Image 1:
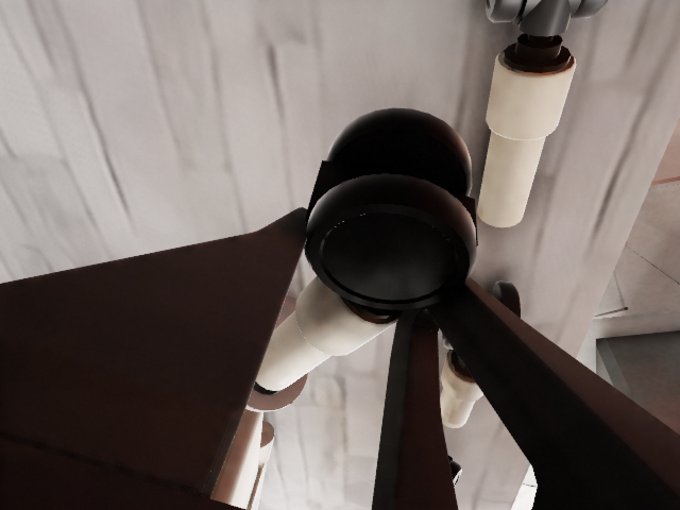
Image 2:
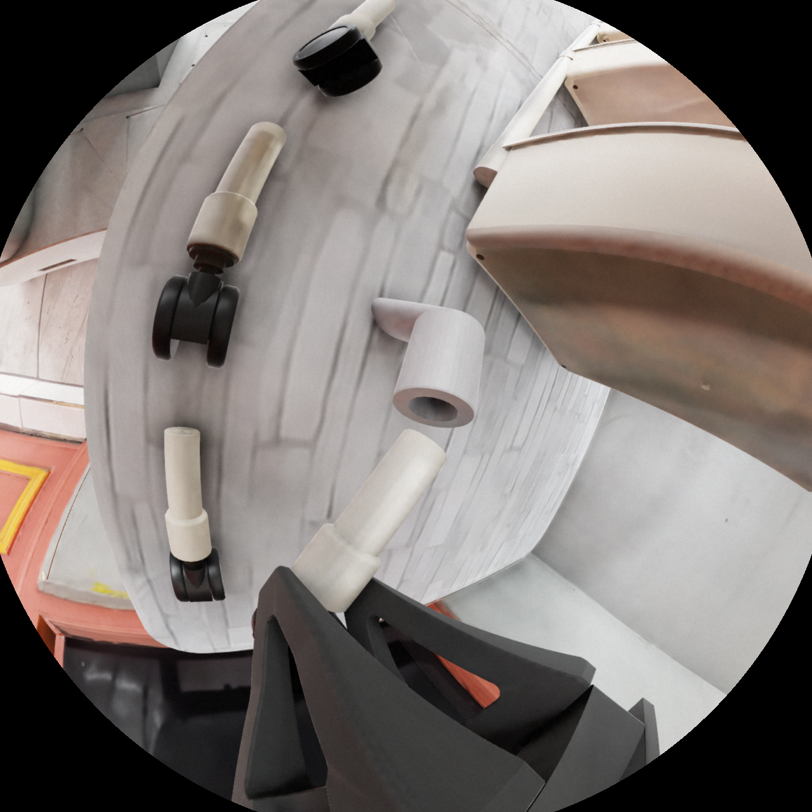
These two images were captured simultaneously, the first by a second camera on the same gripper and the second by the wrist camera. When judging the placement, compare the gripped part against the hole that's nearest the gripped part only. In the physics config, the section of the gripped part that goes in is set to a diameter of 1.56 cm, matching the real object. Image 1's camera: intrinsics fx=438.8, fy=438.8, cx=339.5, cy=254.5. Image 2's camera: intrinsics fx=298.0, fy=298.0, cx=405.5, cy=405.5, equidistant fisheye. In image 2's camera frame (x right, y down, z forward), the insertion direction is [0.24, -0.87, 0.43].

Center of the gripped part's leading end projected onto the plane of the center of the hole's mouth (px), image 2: [433, 410]
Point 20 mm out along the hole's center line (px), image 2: [419, 469]
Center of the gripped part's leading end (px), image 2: [426, 444]
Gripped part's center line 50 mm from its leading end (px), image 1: [356, 296]
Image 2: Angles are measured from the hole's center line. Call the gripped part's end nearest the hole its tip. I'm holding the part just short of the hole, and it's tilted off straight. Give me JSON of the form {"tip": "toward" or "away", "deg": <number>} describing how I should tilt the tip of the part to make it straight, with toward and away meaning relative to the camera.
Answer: {"tip": "away", "deg": 4}
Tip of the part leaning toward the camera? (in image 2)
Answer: Yes
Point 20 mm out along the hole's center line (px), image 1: [276, 363]
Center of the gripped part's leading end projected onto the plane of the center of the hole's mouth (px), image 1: [268, 369]
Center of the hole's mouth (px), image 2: [432, 409]
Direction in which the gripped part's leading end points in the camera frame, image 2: [0.57, -0.76, 0.31]
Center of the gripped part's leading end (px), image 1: [272, 366]
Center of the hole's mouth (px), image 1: [269, 369]
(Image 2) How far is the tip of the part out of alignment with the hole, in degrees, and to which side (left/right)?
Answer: 21 degrees, right
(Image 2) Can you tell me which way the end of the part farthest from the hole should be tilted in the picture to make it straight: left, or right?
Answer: Right
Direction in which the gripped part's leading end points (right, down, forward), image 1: [-0.50, 0.51, 0.70]
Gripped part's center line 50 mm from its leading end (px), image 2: [327, 577]
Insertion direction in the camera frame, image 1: [-0.25, 0.33, 0.91]
